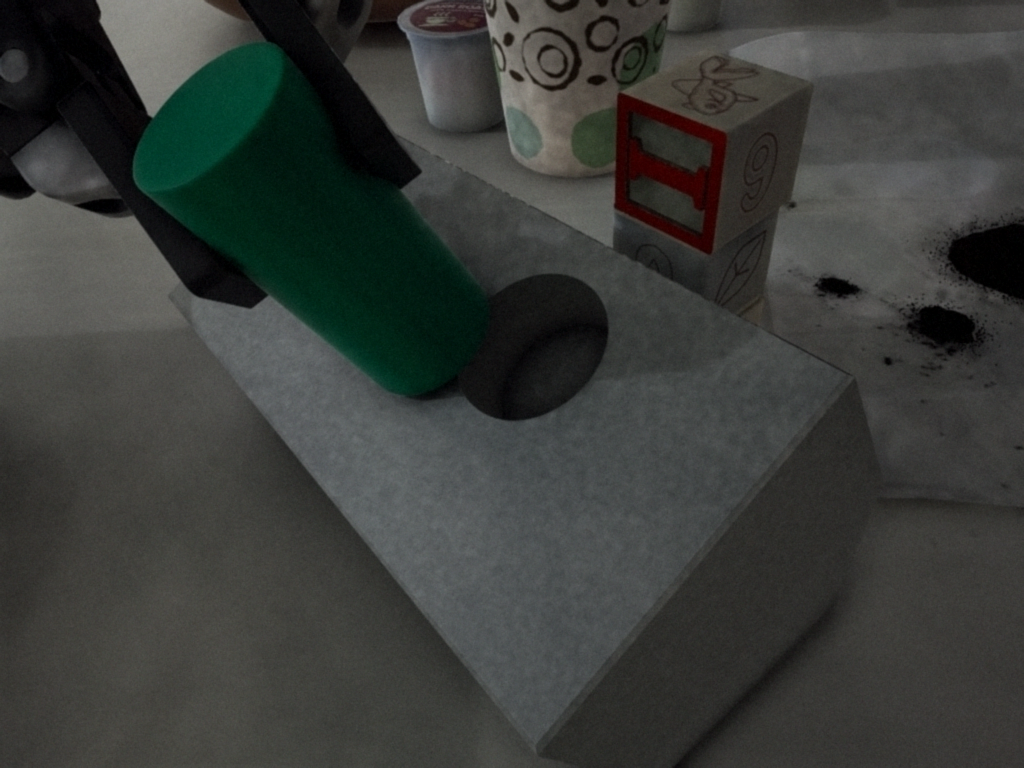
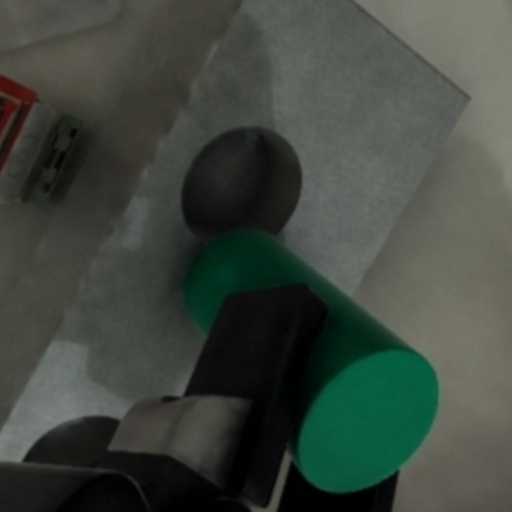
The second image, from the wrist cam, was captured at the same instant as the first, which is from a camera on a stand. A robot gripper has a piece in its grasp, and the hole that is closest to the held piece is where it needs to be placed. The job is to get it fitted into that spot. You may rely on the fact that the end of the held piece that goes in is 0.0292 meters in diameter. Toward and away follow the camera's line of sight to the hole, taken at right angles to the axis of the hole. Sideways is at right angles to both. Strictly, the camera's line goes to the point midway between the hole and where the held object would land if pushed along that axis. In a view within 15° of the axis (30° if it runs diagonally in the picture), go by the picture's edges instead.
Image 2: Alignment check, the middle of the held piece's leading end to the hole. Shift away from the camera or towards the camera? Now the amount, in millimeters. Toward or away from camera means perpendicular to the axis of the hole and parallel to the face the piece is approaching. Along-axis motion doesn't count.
Towards, 14.7 mm
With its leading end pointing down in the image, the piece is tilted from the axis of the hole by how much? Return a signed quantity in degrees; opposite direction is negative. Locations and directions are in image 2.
-1.2
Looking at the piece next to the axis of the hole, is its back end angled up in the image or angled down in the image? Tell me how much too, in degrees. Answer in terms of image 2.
Down, 1.2°
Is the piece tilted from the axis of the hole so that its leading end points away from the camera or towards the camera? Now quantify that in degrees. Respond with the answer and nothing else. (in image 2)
Away, 0.5°
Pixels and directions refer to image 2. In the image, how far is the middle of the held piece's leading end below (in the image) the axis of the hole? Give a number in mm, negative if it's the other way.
+17.5
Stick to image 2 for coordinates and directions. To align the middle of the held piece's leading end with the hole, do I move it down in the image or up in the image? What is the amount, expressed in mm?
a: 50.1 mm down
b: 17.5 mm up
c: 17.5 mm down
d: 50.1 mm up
b
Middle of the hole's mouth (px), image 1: (529, 344)
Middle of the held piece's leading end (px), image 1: (428, 333)
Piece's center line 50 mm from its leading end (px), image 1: (252, 159)
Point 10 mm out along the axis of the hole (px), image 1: (504, 315)
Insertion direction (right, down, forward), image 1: [0.46, 0.46, 0.76]
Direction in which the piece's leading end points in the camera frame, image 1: [0.46, 0.48, 0.75]
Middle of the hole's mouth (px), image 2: (243, 191)
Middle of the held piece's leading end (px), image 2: (237, 282)
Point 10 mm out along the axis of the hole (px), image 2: (261, 204)
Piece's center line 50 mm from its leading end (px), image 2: (339, 395)
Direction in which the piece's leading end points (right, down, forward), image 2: [-0.41, -0.34, 0.85]
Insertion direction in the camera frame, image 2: [-0.42, -0.32, 0.85]
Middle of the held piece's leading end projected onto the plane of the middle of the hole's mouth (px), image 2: (234, 279)
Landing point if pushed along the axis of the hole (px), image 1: (433, 337)
